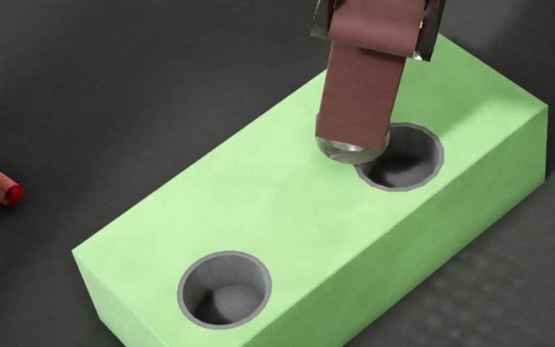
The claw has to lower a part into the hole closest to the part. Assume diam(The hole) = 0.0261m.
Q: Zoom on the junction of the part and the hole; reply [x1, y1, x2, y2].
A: [190, 0, 460, 270]
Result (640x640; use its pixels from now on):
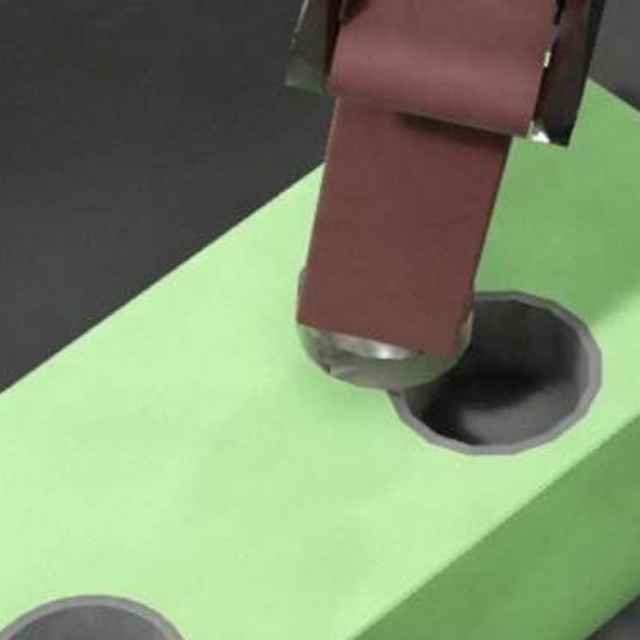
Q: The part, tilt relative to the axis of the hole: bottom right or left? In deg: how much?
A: left, 7 degrees
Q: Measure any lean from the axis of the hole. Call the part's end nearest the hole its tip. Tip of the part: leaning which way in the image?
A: Left
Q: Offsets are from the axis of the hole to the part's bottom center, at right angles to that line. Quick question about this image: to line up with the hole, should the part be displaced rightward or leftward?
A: It should be displaced rightward.
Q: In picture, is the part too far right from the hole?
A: No
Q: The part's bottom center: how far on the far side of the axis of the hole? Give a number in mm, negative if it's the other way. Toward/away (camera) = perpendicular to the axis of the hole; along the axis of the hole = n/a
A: 1.4
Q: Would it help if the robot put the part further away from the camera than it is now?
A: No
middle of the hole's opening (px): (493, 371)
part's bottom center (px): (383, 323)
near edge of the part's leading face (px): (389, 390)
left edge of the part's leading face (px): (294, 325)
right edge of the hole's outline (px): (590, 360)
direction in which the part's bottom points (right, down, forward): [0.00, 0.65, 0.76]
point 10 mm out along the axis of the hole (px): (489, 323)
